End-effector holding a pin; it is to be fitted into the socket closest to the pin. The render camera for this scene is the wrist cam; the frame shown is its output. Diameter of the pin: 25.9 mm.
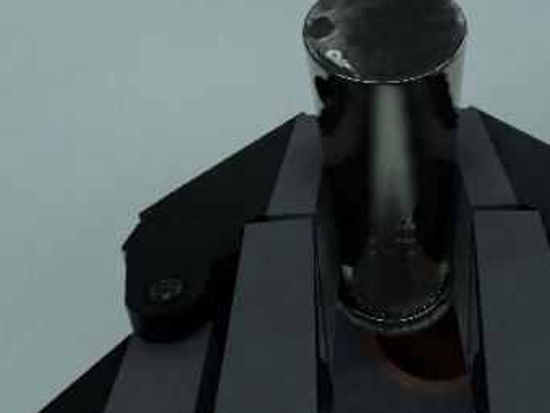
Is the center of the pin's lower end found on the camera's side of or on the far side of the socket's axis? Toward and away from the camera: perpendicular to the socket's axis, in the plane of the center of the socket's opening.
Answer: Far side

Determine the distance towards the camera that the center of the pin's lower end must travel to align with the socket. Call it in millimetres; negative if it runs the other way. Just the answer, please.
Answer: 2

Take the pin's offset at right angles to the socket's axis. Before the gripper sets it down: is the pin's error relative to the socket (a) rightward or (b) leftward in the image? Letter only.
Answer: b

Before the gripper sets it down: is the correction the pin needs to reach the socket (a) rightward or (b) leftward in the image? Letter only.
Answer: a
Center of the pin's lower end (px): (394, 277)
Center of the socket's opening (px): (435, 318)
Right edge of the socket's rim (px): (497, 321)
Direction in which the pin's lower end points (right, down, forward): [0.01, 0.60, 0.80]
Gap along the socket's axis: 15 mm
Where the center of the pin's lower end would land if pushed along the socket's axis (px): (395, 309)
